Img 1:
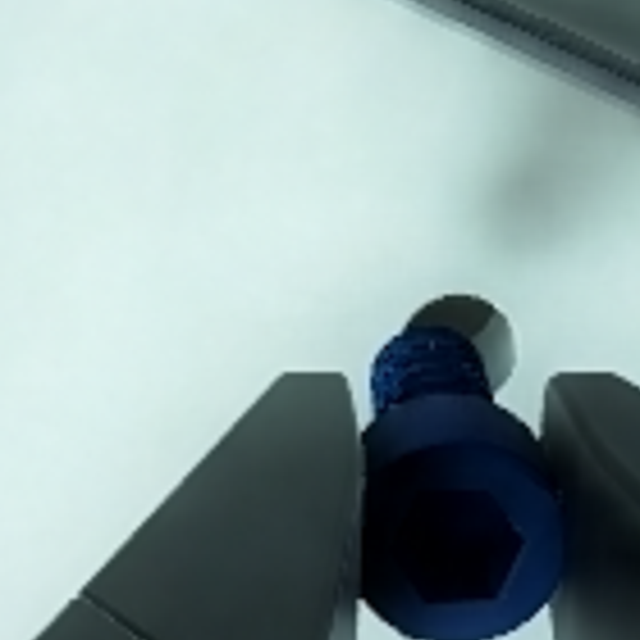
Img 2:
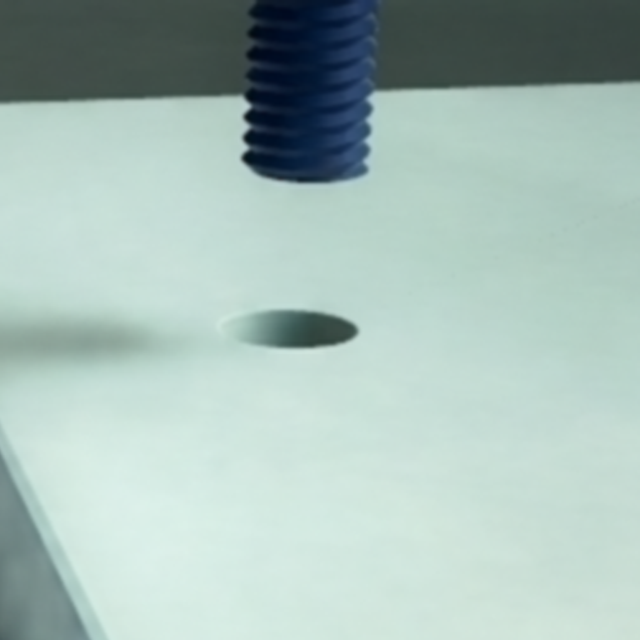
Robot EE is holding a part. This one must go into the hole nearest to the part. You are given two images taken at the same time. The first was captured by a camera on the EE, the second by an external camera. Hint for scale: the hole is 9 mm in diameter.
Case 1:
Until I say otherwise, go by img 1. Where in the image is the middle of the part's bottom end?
[427, 376]
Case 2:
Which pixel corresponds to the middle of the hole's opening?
[458, 350]
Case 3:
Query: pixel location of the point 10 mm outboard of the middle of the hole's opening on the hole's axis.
[470, 397]
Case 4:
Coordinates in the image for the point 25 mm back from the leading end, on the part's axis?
[452, 521]
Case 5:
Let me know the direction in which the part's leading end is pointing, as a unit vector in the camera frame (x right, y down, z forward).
[0.04, -0.24, 0.97]
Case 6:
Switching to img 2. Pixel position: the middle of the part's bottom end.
[304, 168]
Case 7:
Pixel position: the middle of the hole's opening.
[288, 327]
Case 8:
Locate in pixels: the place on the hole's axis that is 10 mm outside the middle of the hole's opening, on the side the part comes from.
[296, 177]
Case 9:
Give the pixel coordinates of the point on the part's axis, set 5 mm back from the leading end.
[309, 88]
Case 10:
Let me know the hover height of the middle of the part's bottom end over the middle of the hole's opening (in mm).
11.5 mm
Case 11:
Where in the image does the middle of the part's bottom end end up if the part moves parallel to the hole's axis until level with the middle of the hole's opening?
[294, 344]
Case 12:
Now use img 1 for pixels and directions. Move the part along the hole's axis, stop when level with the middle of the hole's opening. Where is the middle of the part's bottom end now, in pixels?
[417, 324]
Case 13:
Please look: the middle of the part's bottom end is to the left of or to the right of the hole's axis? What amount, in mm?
Left, 2.7 mm
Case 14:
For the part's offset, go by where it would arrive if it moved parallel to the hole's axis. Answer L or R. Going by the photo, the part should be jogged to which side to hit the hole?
R
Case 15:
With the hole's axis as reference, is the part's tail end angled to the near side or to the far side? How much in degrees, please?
Near side, 1°
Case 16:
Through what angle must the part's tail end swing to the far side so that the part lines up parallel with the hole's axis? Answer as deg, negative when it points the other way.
+1
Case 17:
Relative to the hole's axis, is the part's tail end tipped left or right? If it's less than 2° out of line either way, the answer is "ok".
ok
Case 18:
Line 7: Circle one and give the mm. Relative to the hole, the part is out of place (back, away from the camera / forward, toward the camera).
Forward, toward the camera, 2.8 mm
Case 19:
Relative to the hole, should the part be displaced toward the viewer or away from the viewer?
Away from the viewer
